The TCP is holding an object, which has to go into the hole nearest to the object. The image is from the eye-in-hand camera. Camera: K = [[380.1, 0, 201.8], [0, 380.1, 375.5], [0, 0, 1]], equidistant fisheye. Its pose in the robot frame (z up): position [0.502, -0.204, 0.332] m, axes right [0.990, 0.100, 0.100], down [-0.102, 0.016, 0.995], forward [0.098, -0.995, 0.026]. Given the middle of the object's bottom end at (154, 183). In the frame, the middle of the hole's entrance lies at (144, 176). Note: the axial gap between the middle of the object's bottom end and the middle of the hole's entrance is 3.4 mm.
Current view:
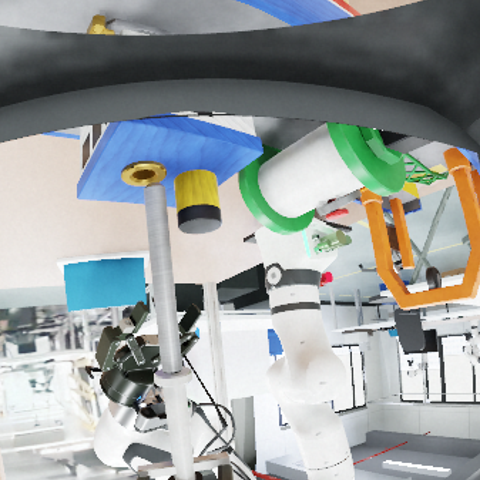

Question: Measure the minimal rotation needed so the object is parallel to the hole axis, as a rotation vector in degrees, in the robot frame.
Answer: [-16, -1, 0]
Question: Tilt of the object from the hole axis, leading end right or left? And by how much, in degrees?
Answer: 1° left
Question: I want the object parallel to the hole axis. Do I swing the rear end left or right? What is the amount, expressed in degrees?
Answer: 1° left
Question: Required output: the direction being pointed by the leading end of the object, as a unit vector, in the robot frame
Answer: [-0.02, 0.27, -0.96]
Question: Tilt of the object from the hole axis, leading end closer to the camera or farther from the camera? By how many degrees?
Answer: 16° closer
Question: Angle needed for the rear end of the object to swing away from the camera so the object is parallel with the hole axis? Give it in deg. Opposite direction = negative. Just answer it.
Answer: -16
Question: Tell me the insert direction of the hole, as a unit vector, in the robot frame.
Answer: [0.00, 0.00, -1.00]
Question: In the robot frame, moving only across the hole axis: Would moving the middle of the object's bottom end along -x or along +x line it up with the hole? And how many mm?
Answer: 3.5 mm -x
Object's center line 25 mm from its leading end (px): (159, 248)
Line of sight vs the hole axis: 61°
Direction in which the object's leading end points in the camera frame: [-0.08, -0.95, -0.30]
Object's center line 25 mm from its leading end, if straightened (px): (158, 245)
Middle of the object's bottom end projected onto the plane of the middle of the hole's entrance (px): (153, 175)
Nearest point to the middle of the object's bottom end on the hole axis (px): (144, 184)
